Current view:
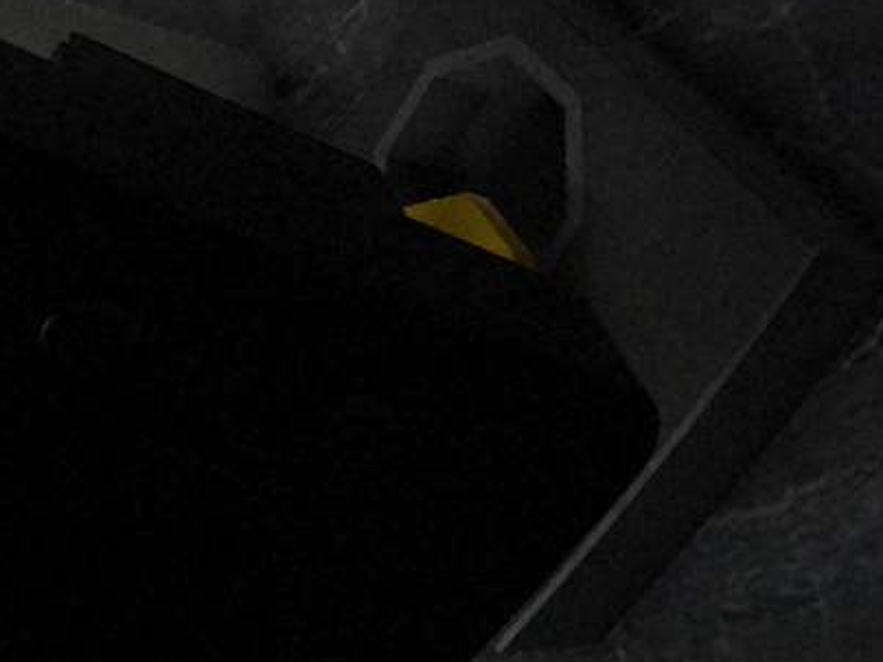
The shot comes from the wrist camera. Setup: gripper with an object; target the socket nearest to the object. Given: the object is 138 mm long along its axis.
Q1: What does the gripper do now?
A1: Swing the object's rear end 5.2° toward the bottom of the picture and 4.3° nearer to the camera, pivoting on its leading end. Shift the object 23 mm toward the top of the picture and 6 mm further from the camera. Then slide it straight in.
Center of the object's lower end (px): x=442, y=325
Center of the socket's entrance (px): x=470, y=182
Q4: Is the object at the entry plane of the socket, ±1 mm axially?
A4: No
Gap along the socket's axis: 6 mm
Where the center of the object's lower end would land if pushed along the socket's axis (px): x=467, y=329
